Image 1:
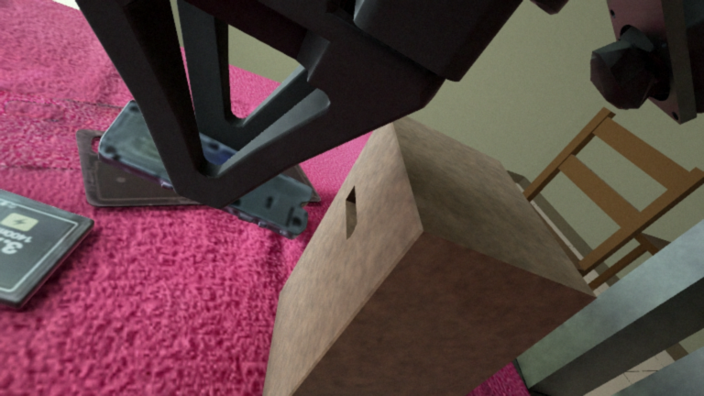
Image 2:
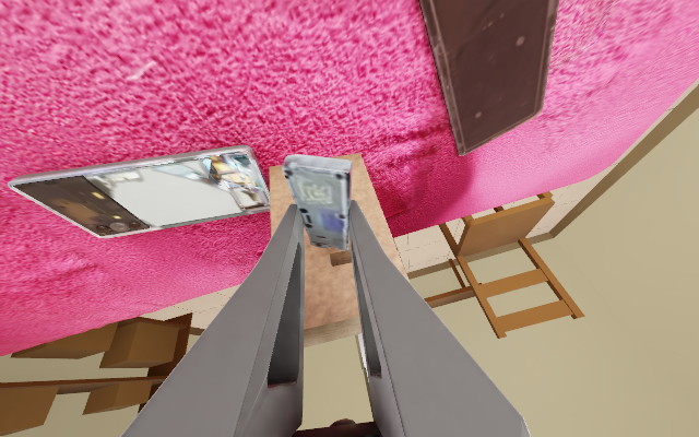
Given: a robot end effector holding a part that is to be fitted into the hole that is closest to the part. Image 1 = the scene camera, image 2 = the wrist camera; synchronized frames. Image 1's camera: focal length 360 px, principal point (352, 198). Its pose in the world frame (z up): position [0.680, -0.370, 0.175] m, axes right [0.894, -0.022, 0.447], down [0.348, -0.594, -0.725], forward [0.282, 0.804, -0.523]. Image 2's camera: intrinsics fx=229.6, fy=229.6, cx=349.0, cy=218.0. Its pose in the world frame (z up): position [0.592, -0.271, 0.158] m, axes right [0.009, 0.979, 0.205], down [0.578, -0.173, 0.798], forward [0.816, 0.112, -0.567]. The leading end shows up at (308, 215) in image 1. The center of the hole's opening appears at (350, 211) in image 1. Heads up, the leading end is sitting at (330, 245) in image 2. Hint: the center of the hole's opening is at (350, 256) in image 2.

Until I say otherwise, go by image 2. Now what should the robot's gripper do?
Swing the part's back end 6 degrees farther from the camera, pivoting on its leading end. Turn it 22 degrees counterclockwise, as seen from its back end. Move the part 11.0 mm right. Then slide it straight in.

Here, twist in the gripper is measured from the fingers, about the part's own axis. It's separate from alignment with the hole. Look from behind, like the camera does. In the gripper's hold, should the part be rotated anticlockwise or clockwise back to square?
It should be rotated anticlockwise by 14 degrees.
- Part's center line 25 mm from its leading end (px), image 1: (242, 186)
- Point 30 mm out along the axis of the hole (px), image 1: (279, 184)
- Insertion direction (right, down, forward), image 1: [0.89, 0.35, 0.28]
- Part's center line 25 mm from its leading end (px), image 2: (326, 224)
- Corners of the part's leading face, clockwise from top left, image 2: (315, 239), (347, 244), (345, 251), (313, 246)
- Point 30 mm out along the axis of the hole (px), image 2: (349, 230)
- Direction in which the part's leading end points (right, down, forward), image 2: [0.00, 0.49, 0.87]
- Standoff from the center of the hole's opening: 17.2 mm
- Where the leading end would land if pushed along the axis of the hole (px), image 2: (332, 259)
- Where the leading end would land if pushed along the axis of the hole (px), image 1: (351, 230)

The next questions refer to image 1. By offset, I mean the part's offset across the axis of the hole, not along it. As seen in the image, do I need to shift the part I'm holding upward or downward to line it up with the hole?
upward

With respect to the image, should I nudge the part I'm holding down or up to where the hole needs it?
up
